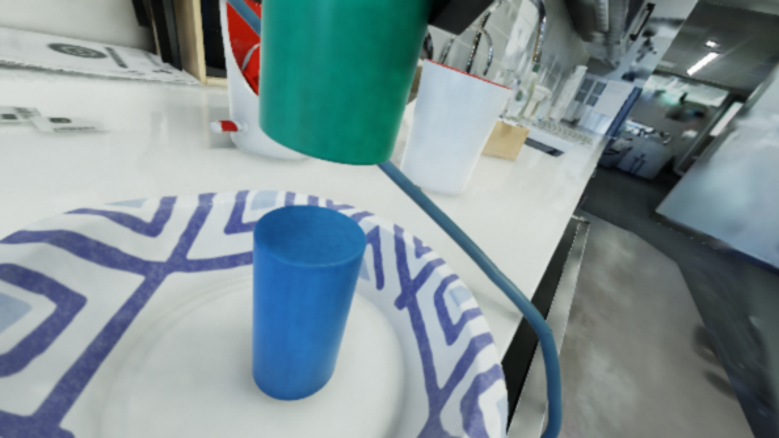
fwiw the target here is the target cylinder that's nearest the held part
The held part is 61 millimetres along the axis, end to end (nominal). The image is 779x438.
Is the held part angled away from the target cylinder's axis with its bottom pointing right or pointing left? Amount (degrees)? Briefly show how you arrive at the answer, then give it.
Bottom at (329, 140)
20 mm back along its center line: (346, 35)
If it were straight, that would be at (344, 35)
The difference has a component of 1.6 px right
At about 5.71 px/mm, that's 1.6 / 5.71 = 0.3 mm
Its back end leans asin(0.3 / 20) = 1° that way, so its bottom points left
Answer: 1° left
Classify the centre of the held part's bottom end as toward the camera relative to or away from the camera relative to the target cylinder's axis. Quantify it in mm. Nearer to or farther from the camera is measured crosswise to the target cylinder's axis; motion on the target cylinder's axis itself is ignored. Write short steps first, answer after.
Bottom at (329, 140), target cylinder at (314, 230)
Gap along the axis ≈ 26.0 mm
Pushed straight on, it lands at (316, 235)
Its miss has a component of 5.3 px toward the camera
Scale that way ≈ 2.08 px/mm
Offset = 5.3 / 2.08 = 2.5 mm
Answer: 2.5 mm toward
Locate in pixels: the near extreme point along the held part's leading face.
(326, 163)
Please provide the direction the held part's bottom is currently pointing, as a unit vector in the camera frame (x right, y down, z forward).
[-0.30, 0.82, 0.50]
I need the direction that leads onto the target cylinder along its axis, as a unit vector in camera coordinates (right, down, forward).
[-0.28, 0.82, 0.50]
